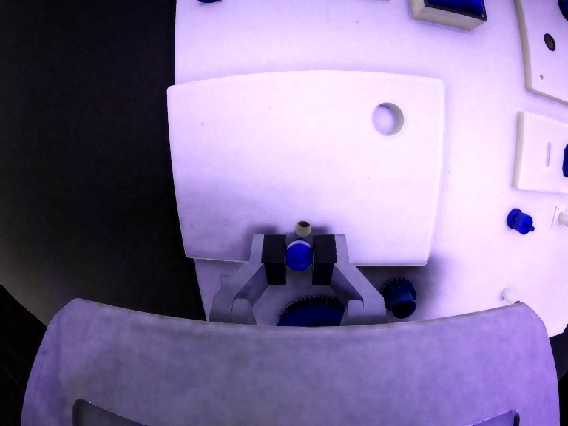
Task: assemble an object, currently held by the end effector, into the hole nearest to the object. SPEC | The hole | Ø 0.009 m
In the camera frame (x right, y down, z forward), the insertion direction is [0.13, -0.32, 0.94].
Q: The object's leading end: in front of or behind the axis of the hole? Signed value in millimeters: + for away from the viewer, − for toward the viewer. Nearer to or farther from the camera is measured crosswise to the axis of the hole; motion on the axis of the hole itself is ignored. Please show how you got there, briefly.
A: Leading end at [300, 245], hole at [302, 229]
Gap along the axis ≈ 2.1 mm
Pushed straight in, it lands at [301, 243]
Its miss has a component of 14.6 px away from the viewer
Scale that way ≈ 1.66 px/mm
Offset = 14.6 / 1.66 = 8.8 mm
So: 8.8
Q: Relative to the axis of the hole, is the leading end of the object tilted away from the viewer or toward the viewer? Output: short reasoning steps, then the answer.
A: If it were straight, the object would be seen about 26° from end-on
It's seen about 11° from end-on
Its rear end leans 26 - 11 = 15° toward the viewer, so its leading end points away from the viewer
So: Away
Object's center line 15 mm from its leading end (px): [300, 250]
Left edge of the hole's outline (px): [294, 227]
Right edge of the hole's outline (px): [311, 230]
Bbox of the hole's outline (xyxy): [294, 221, 311, 236]
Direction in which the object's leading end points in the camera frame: [0.08, -0.07, 0.99]
